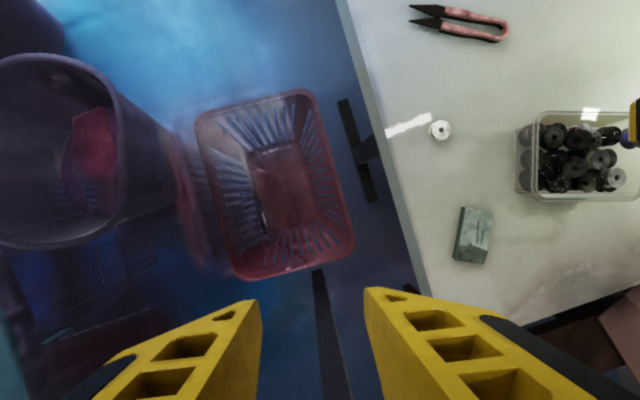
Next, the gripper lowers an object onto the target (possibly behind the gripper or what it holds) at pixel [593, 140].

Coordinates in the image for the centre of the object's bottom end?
x=629, y=138

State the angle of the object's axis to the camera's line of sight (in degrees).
48

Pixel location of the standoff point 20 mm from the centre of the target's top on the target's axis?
x=614, y=136

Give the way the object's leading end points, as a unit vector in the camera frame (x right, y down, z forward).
[0.02, -0.03, 1.00]

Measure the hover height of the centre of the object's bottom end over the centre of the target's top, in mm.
29.7

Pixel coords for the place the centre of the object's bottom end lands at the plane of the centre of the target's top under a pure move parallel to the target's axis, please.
x=596, y=143

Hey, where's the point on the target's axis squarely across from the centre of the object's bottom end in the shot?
x=626, y=134

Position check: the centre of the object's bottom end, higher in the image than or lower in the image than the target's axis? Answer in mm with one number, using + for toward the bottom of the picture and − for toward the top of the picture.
4.4

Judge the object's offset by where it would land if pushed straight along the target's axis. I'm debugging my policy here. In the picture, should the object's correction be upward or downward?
Upward

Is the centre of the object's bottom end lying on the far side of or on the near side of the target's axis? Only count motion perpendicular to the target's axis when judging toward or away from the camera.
Far side

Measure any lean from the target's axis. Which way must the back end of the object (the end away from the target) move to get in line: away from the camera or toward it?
Away from the camera
